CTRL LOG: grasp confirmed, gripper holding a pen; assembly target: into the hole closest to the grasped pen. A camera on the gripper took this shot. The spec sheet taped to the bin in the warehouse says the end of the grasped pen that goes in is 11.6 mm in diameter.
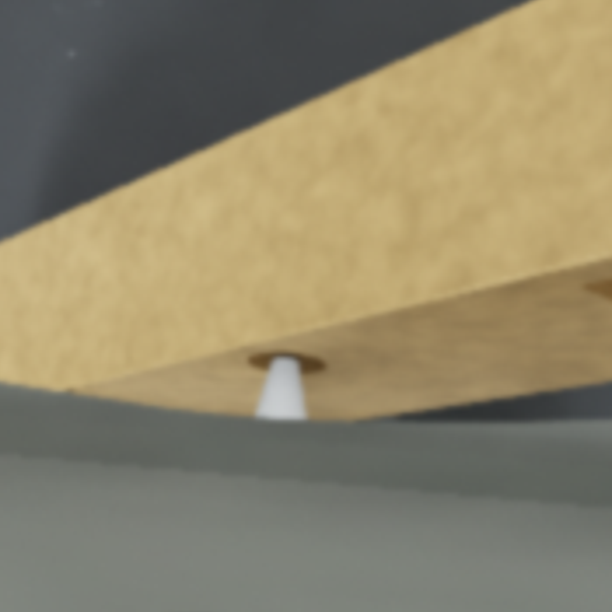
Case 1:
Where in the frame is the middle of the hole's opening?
(287, 363)
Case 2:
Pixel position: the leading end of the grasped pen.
(285, 359)
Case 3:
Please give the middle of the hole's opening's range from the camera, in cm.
19.5 cm
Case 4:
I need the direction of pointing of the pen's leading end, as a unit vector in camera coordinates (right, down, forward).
[0.10, -0.97, 0.21]
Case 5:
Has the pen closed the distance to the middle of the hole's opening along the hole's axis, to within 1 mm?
yes
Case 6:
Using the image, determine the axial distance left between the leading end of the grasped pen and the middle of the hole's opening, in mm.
0.3 mm
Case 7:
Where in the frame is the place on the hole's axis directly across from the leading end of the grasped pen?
(286, 365)
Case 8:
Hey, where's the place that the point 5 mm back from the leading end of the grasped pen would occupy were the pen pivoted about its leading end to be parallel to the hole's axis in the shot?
(283, 391)
